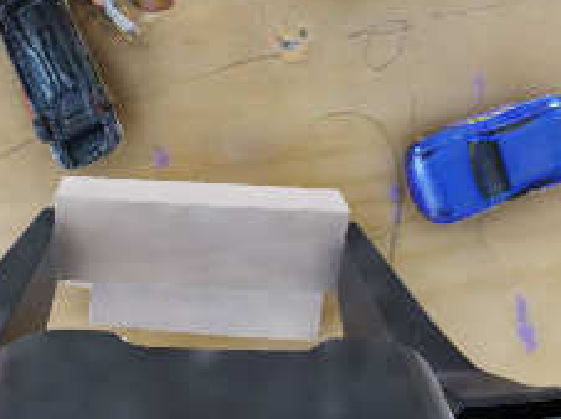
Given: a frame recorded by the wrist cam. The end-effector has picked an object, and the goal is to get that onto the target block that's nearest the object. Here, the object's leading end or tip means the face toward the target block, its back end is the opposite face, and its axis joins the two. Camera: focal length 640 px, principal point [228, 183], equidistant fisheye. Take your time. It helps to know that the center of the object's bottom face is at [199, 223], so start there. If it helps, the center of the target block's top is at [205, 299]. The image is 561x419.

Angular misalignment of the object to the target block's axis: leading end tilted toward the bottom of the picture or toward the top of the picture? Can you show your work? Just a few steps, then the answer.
Leading end at [199, 223]
10 mm back along its center line: [200, 240]
If it were straight, that would be at [197, 231]
The difference has a component of 9.6 px toward the bottom of the picture
At about 3.71 px/mm, that's 9.6 / 3.71 = 2.6 mm
Its back end leans asin(2.6 / 10) = 15° that way, so its leading end points toward the top of the picture
Answer: up
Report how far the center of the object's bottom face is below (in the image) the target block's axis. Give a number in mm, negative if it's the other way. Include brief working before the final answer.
Leading end at [199, 223], target block at [205, 299]
Gap along the axis ≈ 22.3 mm
Pushed straight on, it lands at [203, 209]
Its miss has a component of 90.7 px toward the top of the picture
Scale that way ≈ 3.06 px/mm
Offset = 90.7 / 3.06 = 29.6 mm
Answer: -29.6
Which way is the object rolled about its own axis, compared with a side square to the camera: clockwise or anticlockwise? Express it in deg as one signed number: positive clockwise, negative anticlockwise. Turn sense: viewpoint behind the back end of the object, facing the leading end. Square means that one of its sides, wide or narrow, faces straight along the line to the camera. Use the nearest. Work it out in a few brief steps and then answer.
Across its leading end, its midline runs from [65, 216] to [332, 229]
Square to the camera, that would run from [65, 226] to [333, 219]
So it's rolled about 5° clockwise
Answer: 5
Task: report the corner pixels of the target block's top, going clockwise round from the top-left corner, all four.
[90, 252], [327, 270], [318, 343], [89, 325]
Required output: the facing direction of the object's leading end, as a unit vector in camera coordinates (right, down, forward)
[-0.05, -0.39, 0.92]
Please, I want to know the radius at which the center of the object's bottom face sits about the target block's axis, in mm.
29.6
